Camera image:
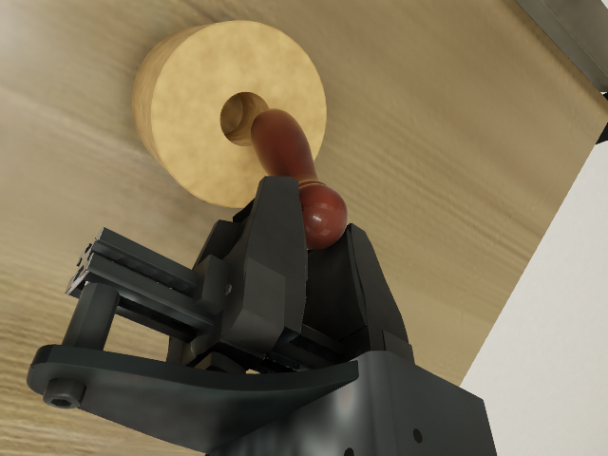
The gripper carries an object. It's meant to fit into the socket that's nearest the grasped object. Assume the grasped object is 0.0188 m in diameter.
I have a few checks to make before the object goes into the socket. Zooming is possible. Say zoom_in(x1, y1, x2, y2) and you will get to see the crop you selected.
zoom_in(170, 40, 410, 280)
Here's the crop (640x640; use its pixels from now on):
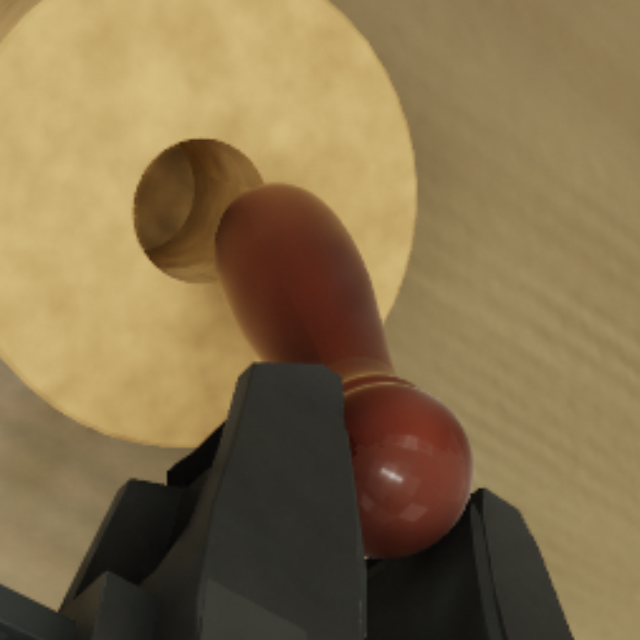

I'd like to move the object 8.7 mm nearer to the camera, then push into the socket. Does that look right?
No. Swing the object's back end 17 deg toward the top of the picture and 6 deg further from the camera, pivoting on its leading end. Then make that move, and push it straight in.

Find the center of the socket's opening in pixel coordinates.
(202, 212)

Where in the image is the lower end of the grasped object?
(273, 237)

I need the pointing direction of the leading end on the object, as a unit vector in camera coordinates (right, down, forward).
[-0.23, -0.54, 0.81]

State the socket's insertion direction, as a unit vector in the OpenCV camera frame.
[-0.43, -0.30, 0.85]

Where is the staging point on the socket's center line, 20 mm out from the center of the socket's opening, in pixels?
(254, 230)

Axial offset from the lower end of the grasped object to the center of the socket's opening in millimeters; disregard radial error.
6.4 mm

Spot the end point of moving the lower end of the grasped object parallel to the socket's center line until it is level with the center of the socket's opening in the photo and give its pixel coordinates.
(256, 231)

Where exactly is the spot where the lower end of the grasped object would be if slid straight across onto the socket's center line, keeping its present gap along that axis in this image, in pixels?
(218, 217)

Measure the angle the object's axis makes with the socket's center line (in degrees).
18 deg

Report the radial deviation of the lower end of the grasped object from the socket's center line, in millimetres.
8.7 mm
